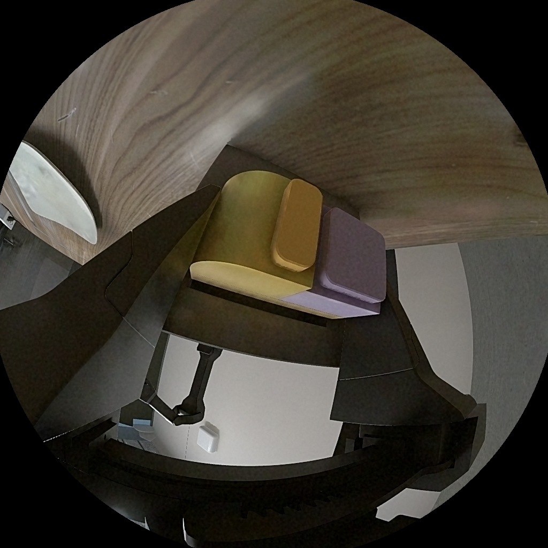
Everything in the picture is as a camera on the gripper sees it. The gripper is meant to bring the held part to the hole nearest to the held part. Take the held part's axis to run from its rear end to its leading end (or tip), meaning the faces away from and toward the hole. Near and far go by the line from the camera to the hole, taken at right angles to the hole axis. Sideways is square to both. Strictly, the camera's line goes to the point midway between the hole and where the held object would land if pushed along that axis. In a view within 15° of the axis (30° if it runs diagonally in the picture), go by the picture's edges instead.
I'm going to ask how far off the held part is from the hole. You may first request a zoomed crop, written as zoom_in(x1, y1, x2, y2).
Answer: zoom_in(150, 130, 440, 420)
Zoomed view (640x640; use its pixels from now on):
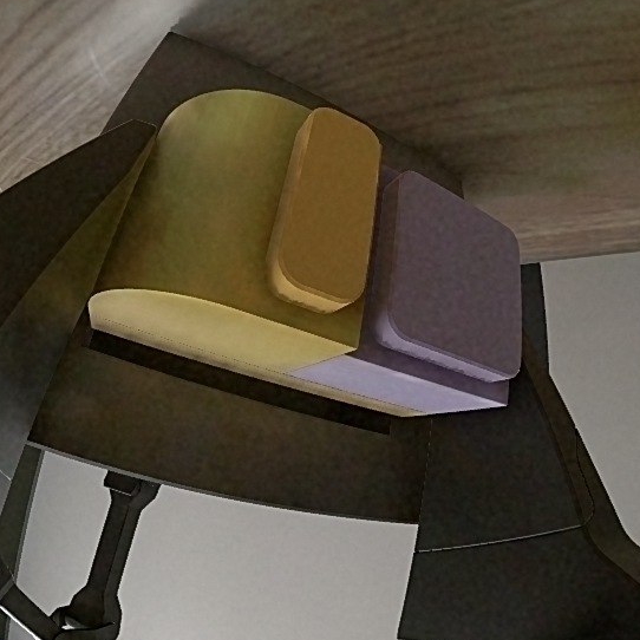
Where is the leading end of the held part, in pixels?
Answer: (280, 300)
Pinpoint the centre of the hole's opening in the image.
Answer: (269, 319)
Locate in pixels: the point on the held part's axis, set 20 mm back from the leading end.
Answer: (329, 264)
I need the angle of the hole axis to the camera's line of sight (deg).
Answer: 30°
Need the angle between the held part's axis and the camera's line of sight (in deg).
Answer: 28°
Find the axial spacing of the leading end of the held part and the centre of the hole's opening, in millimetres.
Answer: 3.7 mm
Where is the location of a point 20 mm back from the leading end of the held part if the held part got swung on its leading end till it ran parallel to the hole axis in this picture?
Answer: (335, 258)
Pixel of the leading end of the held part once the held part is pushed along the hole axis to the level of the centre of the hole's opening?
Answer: (272, 306)
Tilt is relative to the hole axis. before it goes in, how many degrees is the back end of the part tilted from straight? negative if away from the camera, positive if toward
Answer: +5°
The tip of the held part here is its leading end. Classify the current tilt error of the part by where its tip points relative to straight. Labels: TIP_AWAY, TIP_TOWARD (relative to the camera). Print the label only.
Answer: TIP_AWAY
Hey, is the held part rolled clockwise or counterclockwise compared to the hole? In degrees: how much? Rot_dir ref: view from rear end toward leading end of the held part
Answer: 0°
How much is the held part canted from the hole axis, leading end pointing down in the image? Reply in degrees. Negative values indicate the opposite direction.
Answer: -1
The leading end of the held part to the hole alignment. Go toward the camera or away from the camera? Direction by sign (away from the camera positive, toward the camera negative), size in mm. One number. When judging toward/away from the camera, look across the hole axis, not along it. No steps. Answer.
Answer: -2.4
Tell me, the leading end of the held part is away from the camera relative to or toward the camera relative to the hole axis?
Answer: away
